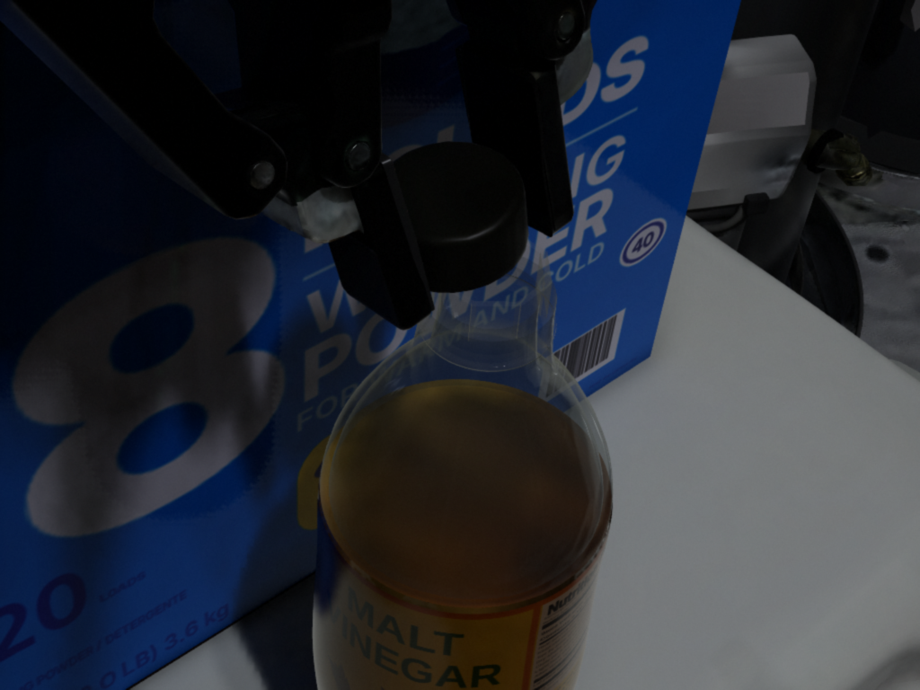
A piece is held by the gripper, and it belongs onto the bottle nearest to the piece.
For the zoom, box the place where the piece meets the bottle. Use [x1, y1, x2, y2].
[310, 20, 680, 390]
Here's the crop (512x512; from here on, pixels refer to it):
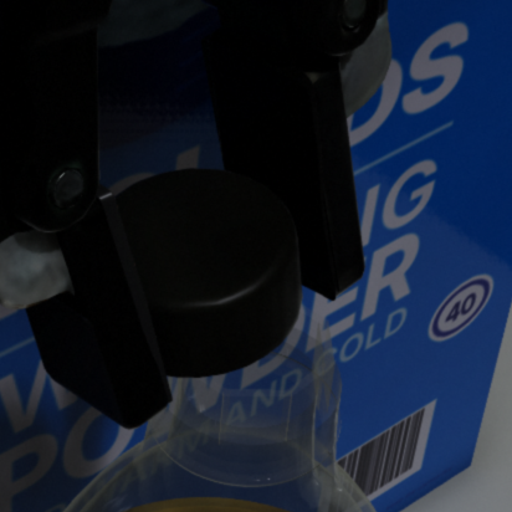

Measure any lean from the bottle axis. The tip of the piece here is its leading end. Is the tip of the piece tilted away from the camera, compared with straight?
Yes

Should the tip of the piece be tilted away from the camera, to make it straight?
No

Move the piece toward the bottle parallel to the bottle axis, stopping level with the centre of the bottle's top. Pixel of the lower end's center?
x=195, y=321

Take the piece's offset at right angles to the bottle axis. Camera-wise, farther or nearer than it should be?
Farther

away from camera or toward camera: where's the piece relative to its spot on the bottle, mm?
away from camera, 3.0 mm

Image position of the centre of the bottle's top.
x=251, y=340

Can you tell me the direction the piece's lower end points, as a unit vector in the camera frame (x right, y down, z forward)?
[0.07, 0.65, 0.76]

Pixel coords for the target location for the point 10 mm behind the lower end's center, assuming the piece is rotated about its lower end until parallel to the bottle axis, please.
x=202, y=246

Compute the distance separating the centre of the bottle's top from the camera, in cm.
26.5 cm

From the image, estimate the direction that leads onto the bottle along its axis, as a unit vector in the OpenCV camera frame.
[-0.07, 0.71, 0.70]

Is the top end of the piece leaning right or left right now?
Left

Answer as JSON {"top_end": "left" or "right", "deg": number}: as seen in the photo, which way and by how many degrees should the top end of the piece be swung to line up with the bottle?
{"top_end": "right", "deg": 8}

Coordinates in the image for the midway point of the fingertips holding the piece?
x=208, y=336

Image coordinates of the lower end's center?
x=197, y=301

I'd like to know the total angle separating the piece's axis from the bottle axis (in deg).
10
